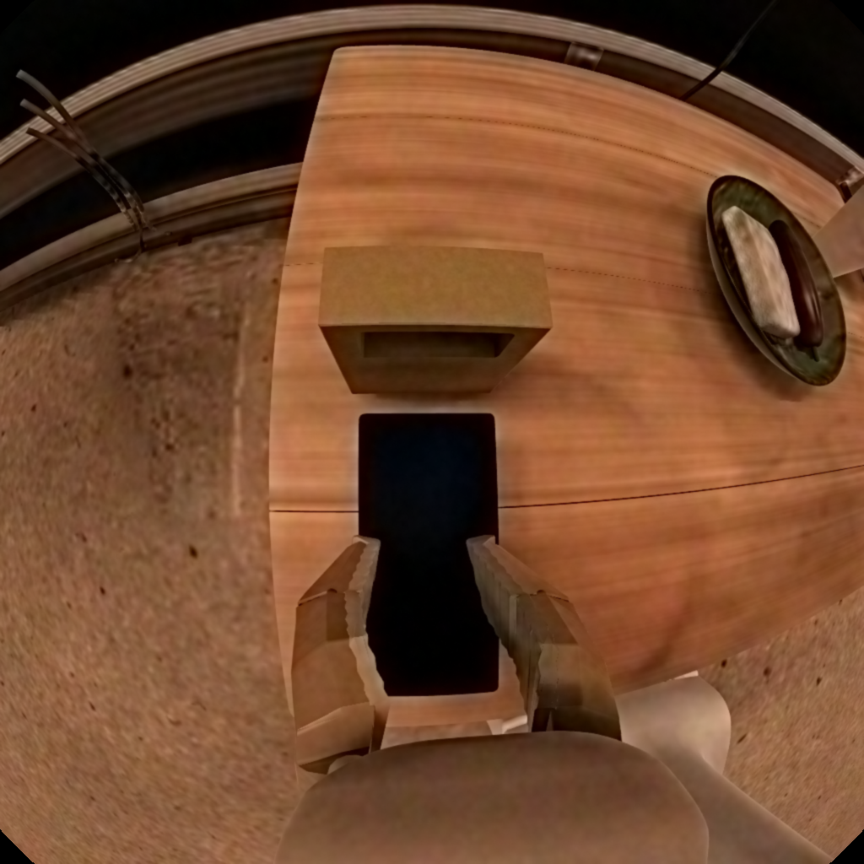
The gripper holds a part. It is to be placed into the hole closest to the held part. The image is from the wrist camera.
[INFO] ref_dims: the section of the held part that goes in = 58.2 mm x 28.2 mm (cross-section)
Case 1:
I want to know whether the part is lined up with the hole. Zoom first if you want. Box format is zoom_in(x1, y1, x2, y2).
zoom_in(270, 270, 740, 740)
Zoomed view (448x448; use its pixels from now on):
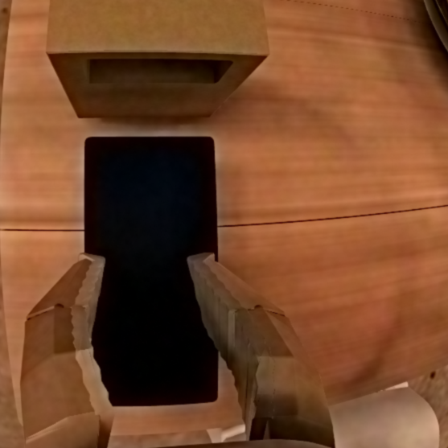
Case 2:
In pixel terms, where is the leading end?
(148, 140)
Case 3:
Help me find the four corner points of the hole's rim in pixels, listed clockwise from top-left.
(80, 59), (234, 60), (217, 83), (87, 83)
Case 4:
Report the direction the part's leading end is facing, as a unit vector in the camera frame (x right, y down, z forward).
[-0.02, -0.99, 0.14]
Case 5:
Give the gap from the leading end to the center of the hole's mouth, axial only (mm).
24 mm
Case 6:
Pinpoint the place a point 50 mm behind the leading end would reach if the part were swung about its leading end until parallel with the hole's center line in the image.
(151, 247)
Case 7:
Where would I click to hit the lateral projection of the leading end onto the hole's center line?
(157, 128)
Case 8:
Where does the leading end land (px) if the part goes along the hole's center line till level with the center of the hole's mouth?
(147, 92)
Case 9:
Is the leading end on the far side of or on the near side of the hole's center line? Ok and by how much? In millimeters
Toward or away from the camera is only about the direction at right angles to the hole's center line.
far side, 29 mm
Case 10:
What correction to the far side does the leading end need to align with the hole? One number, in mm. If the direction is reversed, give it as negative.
-29
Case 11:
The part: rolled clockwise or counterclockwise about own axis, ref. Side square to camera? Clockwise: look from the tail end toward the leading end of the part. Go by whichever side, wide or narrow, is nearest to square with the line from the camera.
clockwise
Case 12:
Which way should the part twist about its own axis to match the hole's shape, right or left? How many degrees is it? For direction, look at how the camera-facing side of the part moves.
right, 1 deg
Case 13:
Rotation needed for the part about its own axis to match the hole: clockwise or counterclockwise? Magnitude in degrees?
clockwise, 1 deg
